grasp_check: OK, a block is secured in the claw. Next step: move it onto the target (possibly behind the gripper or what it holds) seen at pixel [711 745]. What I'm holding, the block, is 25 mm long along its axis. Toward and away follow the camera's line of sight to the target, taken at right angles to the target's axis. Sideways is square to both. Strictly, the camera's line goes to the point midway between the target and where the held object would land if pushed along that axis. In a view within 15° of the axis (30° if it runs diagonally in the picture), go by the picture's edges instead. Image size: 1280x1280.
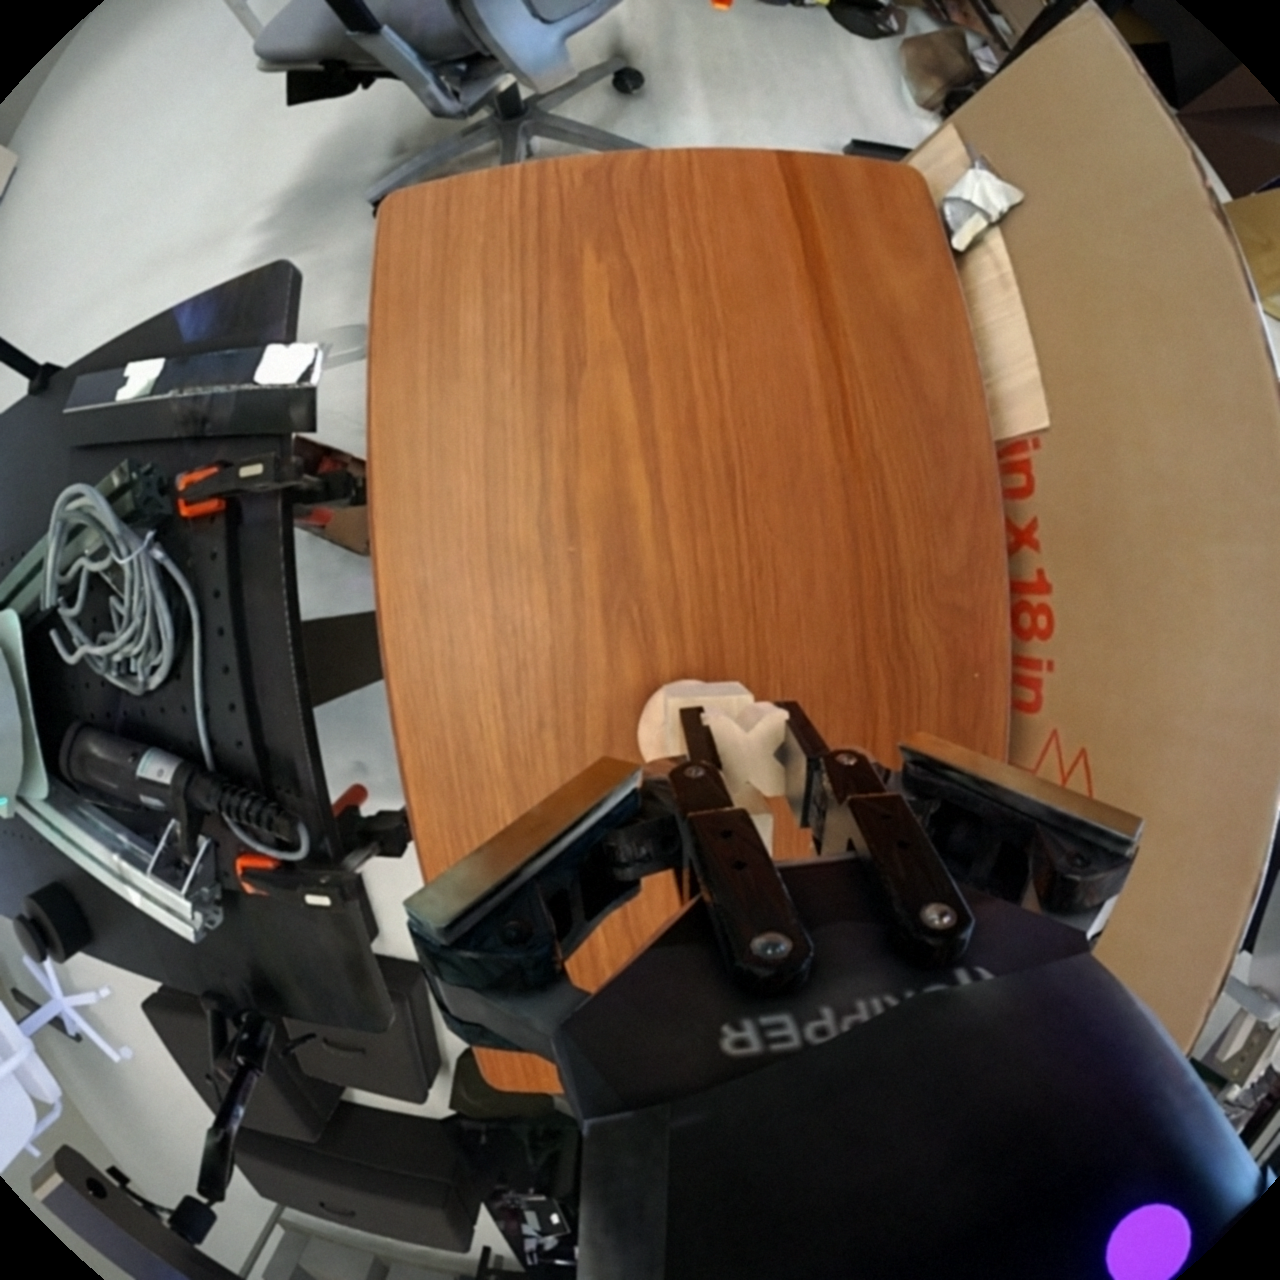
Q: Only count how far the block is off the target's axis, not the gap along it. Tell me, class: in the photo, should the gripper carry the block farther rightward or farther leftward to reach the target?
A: It should carry it farther leftward.

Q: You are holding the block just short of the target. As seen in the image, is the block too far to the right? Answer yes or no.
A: Yes

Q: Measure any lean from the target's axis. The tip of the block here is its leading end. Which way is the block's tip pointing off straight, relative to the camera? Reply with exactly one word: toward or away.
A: away

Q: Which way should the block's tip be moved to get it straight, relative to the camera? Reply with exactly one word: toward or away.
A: toward

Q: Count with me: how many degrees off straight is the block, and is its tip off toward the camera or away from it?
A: 4 degrees, away from the camera.

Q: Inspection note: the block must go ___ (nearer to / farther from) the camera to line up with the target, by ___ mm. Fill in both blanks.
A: Farther from, 2.7 mm

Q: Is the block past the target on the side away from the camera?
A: No

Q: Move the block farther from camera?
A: Yes

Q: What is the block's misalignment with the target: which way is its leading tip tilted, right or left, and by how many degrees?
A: Left, 3 degrees

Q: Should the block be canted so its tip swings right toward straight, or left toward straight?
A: Right

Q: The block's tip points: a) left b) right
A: a
